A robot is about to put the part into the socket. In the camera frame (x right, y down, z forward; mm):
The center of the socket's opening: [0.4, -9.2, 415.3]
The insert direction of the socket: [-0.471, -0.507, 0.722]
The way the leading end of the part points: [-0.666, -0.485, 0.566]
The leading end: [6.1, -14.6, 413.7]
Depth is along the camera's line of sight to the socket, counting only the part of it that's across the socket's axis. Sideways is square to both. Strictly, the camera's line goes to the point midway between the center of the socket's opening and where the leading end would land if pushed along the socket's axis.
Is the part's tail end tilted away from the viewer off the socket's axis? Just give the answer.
Yes
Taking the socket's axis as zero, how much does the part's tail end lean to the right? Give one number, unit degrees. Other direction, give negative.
9
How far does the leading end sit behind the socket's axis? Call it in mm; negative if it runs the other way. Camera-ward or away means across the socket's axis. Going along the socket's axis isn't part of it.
-0.9
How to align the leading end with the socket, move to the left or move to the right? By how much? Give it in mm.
7.9 mm left
